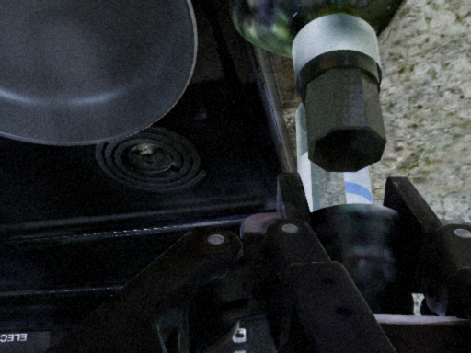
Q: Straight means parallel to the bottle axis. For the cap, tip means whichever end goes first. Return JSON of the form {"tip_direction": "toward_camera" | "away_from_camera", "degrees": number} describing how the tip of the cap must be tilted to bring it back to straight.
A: {"tip_direction": "away_from_camera", "degrees": 8}
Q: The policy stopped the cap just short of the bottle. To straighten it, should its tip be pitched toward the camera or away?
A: Its tip should be pitched away from the camera.
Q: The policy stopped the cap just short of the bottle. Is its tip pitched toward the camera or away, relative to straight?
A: Its tip is pitched toward the camera.
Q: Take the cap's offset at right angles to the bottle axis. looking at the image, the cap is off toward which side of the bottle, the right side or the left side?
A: the left side
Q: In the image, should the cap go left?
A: No
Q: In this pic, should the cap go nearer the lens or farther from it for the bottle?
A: Nearer
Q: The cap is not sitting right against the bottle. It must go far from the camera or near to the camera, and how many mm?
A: Near to the camera, by 6 mm.
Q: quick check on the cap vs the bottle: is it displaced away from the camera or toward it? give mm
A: away from the camera, 6 mm
